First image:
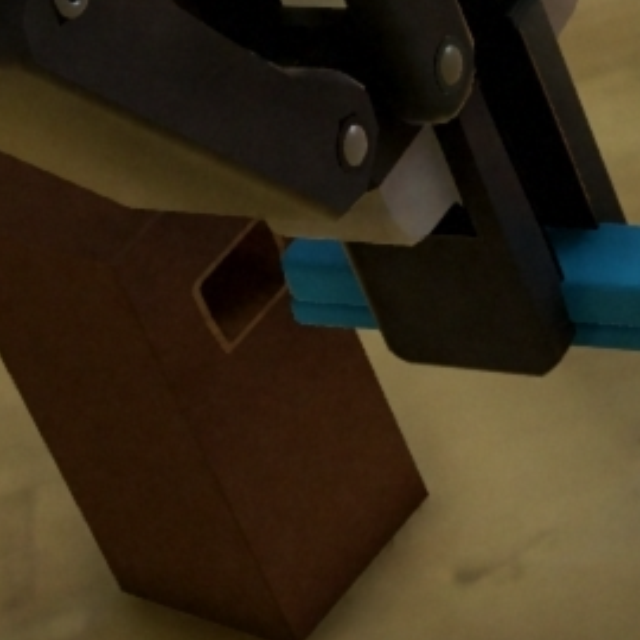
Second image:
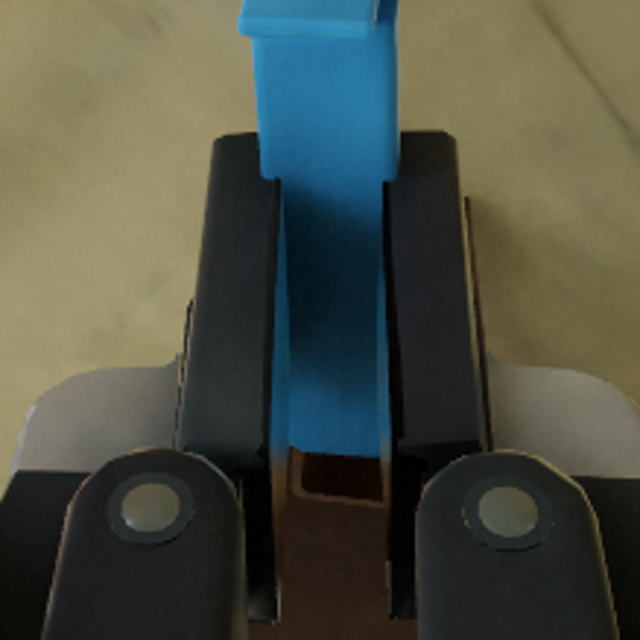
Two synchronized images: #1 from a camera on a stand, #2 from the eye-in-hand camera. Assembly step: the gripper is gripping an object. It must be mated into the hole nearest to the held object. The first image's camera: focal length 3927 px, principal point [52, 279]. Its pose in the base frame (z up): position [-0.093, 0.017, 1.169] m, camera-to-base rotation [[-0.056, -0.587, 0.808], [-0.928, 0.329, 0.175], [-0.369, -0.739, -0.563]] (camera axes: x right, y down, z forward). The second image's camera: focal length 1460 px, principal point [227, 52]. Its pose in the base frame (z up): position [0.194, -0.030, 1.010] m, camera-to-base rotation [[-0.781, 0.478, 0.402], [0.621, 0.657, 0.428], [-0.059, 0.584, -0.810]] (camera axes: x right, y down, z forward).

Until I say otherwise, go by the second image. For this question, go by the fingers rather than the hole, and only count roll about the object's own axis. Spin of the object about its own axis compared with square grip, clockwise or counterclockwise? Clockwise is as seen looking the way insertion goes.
Clockwise
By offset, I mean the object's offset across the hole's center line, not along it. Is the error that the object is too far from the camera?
No
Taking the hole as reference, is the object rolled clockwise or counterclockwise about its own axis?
Clockwise
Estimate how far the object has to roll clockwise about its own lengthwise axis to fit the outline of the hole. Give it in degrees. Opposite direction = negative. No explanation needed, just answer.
-6.0
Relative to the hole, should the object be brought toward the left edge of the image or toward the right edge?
It should be brought toward the right edge.
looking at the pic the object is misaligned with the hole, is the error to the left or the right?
to the left
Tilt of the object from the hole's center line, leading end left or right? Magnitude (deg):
Right, 10.7 deg
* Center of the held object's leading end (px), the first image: [306, 265]
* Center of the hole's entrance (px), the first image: [245, 281]
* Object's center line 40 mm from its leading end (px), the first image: [621, 287]
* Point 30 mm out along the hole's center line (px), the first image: [446, 332]
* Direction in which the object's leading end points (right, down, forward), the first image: [-0.80, -0.06, 0.60]
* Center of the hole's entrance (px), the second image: [360, 462]
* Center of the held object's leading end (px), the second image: [344, 424]
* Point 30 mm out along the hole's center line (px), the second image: [412, 259]
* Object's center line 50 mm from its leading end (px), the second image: [327, 19]
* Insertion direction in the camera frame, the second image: [-0.11, 0.80, 0.59]
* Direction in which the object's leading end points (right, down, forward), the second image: [0.07, 0.81, 0.58]
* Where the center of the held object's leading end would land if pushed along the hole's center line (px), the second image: [332, 473]
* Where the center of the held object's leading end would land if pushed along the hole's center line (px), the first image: [255, 252]
